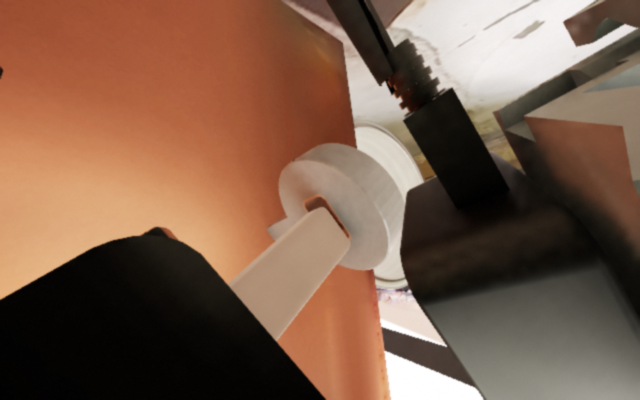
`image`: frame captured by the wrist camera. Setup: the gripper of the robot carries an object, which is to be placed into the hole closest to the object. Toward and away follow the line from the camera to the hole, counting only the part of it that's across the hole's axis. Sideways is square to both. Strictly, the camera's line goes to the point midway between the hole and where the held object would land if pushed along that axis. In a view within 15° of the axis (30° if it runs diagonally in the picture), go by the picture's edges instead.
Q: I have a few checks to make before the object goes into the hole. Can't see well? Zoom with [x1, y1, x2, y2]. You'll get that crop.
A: [240, 150, 420, 330]
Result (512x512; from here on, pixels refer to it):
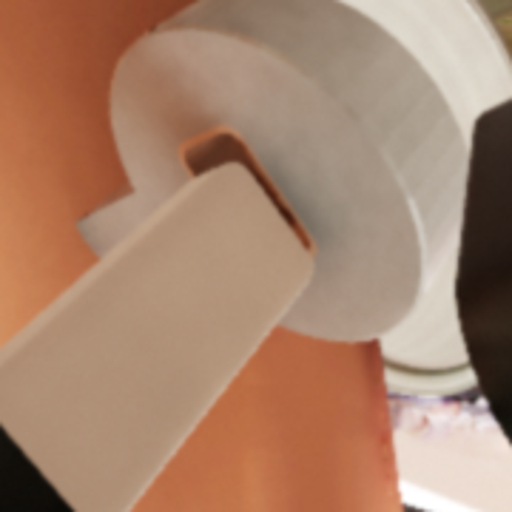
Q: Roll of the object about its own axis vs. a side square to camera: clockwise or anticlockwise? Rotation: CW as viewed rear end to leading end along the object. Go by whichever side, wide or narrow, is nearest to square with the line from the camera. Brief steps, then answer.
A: Across its leading end, its midline runs from (220, 166) to (295, 268)
Square to the camera, that would run from (211, 173) to (306, 263)
So it's rolled about 18° clockwise
So: clockwise
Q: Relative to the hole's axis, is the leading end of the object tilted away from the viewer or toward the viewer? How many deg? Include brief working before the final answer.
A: If it were straight, the object would be seen about 57° from end-on
It's seen about 56° from end-on
Its rear end leans 57 - 56 = 1° toward the viewer, so its leading end points away from the viewer
So: 1° away
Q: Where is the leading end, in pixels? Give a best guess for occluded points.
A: (258, 218)
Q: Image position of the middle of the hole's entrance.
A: (244, 200)
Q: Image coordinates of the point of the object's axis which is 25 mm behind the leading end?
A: (177, 303)
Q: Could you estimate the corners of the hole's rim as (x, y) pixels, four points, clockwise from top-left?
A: (176, 152), (232, 127), (318, 252), (253, 261)
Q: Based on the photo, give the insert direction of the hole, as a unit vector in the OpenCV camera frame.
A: [0.61, -0.53, 0.59]
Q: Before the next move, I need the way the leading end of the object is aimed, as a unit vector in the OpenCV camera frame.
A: [0.60, -0.53, 0.60]
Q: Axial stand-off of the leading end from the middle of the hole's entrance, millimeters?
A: 2.1 mm
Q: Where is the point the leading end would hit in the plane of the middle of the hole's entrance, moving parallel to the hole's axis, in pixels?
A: (264, 211)
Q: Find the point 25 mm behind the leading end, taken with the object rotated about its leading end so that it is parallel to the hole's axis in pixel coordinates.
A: (176, 304)
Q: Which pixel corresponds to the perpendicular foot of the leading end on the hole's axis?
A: (237, 206)
